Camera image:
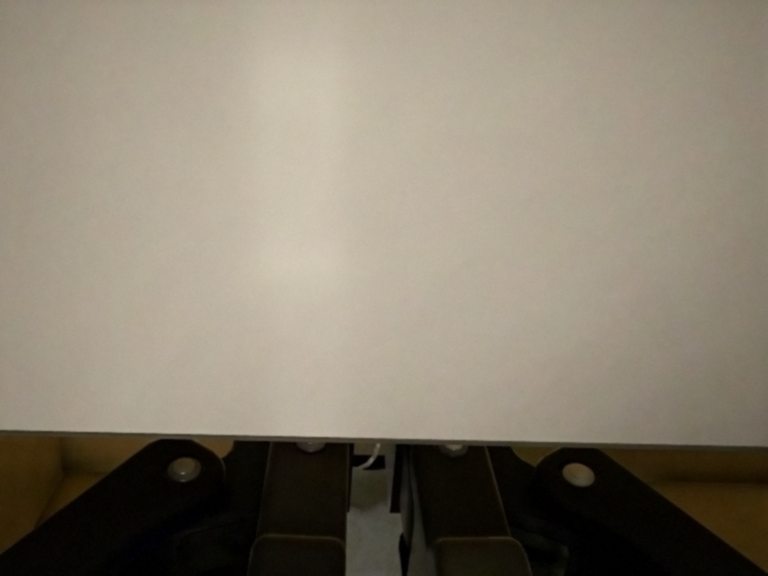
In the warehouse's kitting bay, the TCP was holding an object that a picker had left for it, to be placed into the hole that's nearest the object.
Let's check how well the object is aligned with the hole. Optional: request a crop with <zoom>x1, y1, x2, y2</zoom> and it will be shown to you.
<zoom>280, 420, 400, 540</zoom>
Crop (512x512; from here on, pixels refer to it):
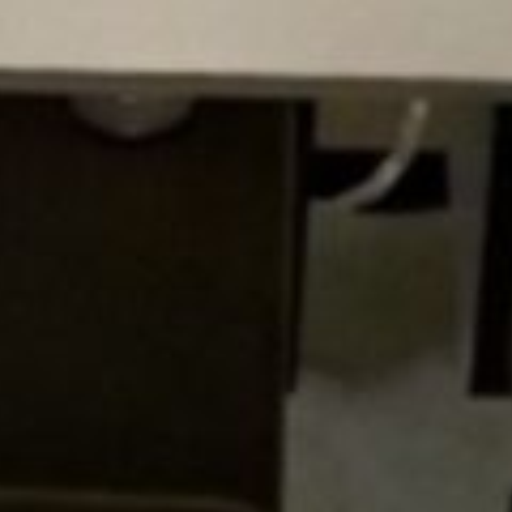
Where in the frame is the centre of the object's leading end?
[330, 218]
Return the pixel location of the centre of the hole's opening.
[331, 180]
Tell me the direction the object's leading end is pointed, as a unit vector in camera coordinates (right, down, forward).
[-0.07, 0.97, 0.24]
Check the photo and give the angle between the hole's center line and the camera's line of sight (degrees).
56 degrees
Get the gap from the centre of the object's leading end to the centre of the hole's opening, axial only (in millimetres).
1 mm
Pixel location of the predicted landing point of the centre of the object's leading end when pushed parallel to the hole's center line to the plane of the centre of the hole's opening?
[329, 227]
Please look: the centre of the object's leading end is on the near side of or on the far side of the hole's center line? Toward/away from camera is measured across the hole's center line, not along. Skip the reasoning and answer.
near side
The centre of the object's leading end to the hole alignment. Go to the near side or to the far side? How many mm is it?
far side, 4 mm
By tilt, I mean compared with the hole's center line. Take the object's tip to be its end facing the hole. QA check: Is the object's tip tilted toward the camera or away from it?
The tip is tilted 8° toward the camera.
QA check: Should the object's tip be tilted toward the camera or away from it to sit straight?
The tip should be tilted 8° away from the camera.
